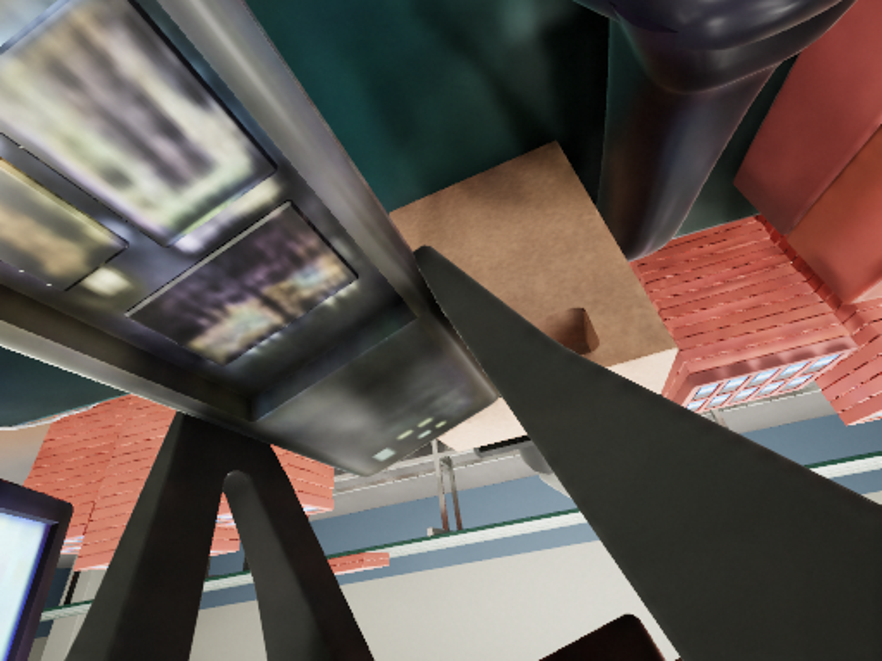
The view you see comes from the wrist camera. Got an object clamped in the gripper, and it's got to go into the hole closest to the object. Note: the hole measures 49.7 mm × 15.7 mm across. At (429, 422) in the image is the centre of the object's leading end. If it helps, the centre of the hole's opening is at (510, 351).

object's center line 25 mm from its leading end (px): (384, 389)
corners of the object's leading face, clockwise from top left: (361, 443), (484, 367), (504, 400), (371, 480)
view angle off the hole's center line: 27.4 degrees
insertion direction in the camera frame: [0.36, 0.46, 0.81]
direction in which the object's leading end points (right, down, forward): [0.39, 0.51, 0.76]
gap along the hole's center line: 4 mm
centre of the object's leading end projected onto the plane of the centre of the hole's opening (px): (434, 426)

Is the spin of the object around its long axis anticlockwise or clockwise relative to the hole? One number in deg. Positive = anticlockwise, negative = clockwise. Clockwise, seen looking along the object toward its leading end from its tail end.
15.7

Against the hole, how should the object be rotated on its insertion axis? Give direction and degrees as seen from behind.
Clockwise 15.7°

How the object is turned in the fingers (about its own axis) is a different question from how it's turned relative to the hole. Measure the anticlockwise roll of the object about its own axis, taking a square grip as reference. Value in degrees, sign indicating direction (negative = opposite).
-0.1

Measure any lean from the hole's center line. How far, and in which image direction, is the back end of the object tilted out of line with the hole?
2.4° to the left

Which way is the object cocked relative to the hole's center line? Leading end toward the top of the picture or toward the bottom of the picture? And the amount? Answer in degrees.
3.7 degrees down

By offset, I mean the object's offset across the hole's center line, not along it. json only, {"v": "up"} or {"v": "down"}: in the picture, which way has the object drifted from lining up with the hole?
{"v": "down"}
